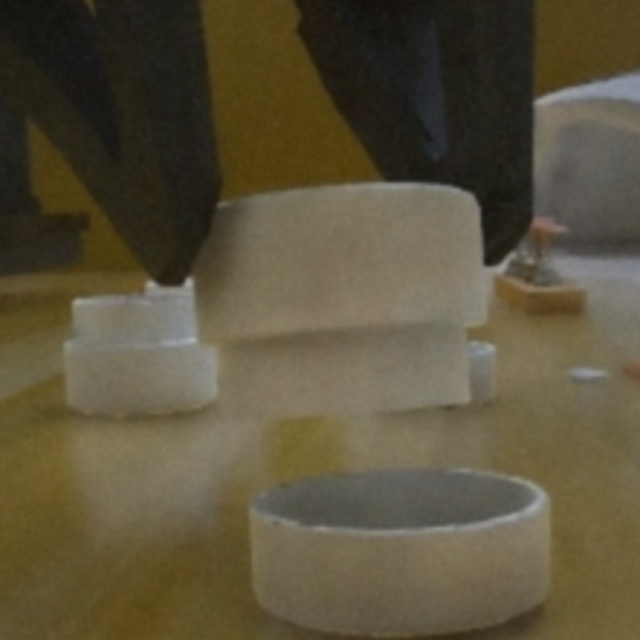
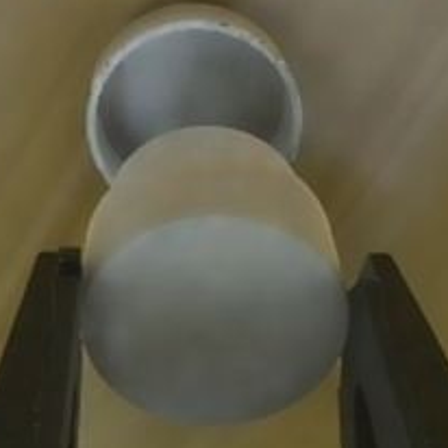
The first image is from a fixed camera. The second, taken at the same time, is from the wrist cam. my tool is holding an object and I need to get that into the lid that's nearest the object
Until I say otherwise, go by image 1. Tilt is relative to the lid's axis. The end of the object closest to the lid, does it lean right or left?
It leans right.

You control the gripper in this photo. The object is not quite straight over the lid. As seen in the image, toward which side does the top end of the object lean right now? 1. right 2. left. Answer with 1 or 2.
2

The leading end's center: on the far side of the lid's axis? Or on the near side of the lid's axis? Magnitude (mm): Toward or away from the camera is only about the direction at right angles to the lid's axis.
far side, 8.4 mm

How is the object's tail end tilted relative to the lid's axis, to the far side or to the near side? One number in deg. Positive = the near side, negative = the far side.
-7.5

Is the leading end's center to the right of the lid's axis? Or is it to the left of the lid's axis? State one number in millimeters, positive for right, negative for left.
-5.5

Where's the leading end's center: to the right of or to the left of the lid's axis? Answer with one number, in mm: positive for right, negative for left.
-5.5

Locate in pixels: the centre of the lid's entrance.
[398, 497]

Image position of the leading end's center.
[347, 411]

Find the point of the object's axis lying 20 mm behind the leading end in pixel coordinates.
[335, 240]

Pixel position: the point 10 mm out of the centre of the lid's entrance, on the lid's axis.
[395, 409]

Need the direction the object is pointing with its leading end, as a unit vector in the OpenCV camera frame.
[0.07, 1.00, 0.06]

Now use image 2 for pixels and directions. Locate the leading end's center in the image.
[205, 210]

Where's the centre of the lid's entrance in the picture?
[194, 124]

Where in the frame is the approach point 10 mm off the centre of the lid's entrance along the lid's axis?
[198, 152]

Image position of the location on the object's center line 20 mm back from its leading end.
[212, 306]

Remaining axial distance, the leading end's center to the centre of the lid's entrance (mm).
8.7 mm

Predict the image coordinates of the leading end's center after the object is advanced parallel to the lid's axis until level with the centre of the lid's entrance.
[201, 183]

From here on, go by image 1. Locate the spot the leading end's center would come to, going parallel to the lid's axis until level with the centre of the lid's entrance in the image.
[349, 483]

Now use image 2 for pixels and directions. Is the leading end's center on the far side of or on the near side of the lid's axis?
far side

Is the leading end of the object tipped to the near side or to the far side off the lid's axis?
near side

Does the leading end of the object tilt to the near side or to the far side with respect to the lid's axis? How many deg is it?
near side, 7.5°

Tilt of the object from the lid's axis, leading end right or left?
right

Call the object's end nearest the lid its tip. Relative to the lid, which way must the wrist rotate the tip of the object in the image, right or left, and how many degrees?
Left, 2.4 degrees
